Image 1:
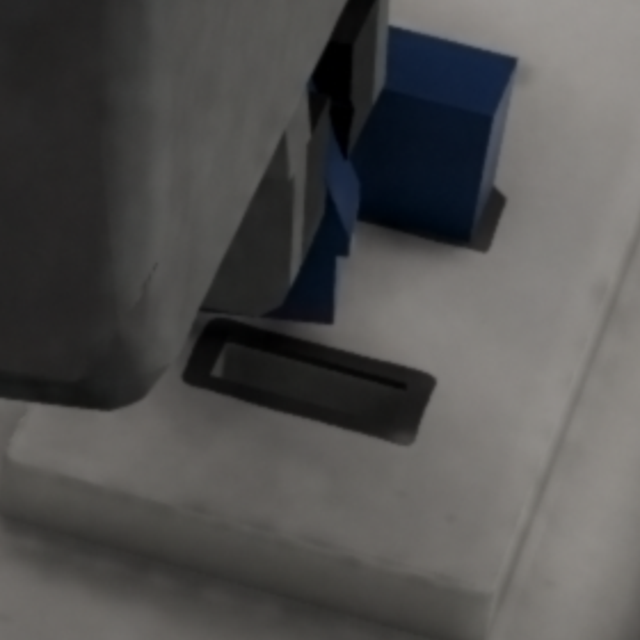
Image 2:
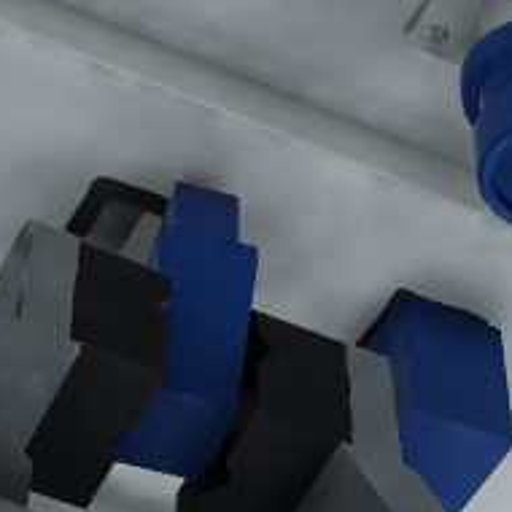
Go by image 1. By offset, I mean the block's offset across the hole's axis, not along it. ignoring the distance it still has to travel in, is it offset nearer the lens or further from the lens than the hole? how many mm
further from the lens, 7 mm

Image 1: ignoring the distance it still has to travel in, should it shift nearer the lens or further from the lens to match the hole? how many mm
nearer the lens, 7 mm

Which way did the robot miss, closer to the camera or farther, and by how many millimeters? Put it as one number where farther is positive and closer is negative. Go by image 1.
+7 mm

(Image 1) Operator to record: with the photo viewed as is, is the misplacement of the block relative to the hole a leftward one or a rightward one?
Leftward

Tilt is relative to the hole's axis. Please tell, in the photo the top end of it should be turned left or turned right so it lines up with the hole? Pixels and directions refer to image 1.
right

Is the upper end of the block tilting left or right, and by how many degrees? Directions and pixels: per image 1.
Left, 6 degrees

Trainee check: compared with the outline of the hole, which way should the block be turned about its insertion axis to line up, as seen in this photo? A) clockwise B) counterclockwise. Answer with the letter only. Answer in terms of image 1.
A
